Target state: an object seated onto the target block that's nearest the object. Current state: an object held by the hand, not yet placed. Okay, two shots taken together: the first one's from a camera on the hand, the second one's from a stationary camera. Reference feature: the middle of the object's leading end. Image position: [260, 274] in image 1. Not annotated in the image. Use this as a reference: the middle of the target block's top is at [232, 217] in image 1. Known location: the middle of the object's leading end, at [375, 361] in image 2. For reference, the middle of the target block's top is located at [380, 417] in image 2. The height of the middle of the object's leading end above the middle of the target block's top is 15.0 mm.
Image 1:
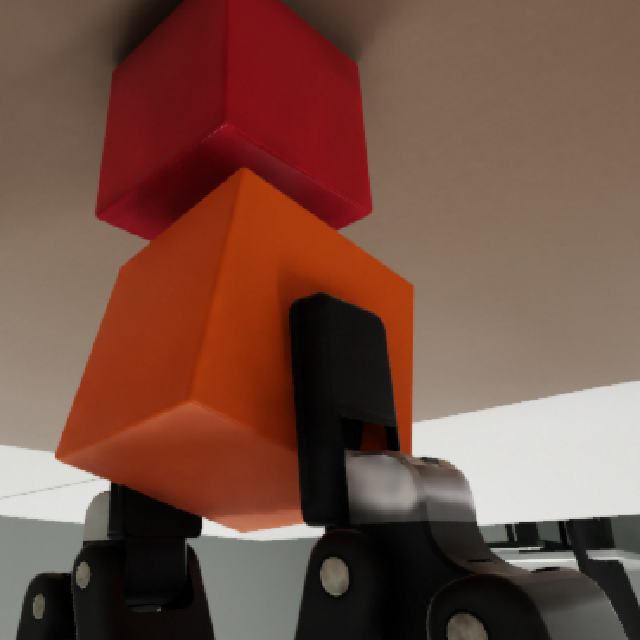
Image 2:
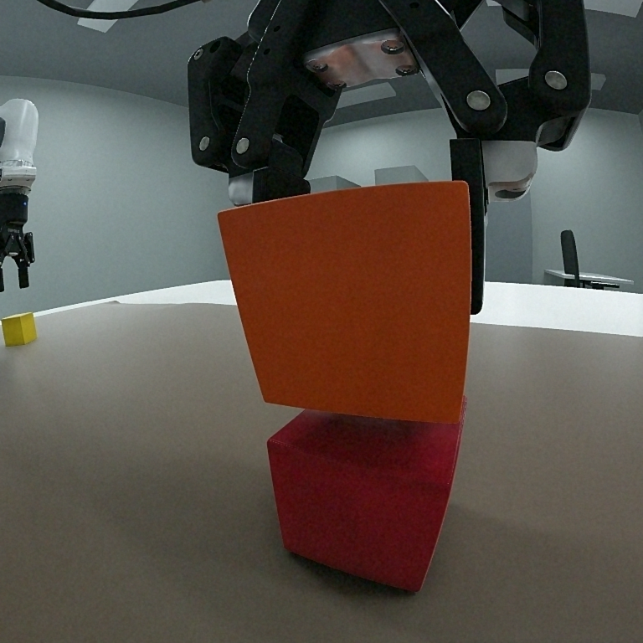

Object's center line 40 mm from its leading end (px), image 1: [230, 436]
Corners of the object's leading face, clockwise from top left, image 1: [119, 265], [243, 162], [416, 285], [272, 351]
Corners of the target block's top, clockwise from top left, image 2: [262, 439], [340, 377], [468, 393], [453, 485]
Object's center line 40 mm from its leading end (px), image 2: [362, 223]
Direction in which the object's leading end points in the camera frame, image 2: [0.14, 0.91, 0.39]
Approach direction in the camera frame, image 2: [0.04, 0.98, 0.20]
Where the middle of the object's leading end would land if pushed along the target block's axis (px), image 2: [374, 406]
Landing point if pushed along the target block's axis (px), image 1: [260, 219]
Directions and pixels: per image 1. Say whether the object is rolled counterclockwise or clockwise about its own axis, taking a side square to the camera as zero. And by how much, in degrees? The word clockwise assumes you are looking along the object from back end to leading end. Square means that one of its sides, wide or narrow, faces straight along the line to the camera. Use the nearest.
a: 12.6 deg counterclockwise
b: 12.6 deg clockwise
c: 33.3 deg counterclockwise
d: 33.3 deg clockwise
d
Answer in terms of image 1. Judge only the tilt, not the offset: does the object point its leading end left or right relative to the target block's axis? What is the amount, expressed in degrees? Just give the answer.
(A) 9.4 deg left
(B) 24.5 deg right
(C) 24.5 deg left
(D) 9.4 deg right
D
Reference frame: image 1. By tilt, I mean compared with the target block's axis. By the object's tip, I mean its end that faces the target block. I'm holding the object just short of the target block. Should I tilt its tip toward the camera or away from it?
Toward the camera.
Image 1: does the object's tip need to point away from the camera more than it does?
no
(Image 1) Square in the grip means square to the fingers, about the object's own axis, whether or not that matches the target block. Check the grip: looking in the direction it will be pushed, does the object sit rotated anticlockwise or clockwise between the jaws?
It sits rotated anticlockwise between the jaws.
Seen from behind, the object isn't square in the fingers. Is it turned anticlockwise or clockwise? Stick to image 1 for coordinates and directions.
anticlockwise
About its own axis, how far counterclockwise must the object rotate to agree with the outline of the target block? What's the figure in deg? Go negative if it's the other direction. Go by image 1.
-5.7
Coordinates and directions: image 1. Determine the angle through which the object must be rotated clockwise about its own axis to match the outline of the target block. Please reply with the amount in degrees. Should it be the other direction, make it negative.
+5.7
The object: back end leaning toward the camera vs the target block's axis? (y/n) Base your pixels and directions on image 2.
Yes
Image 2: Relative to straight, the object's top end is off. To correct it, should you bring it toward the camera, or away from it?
away
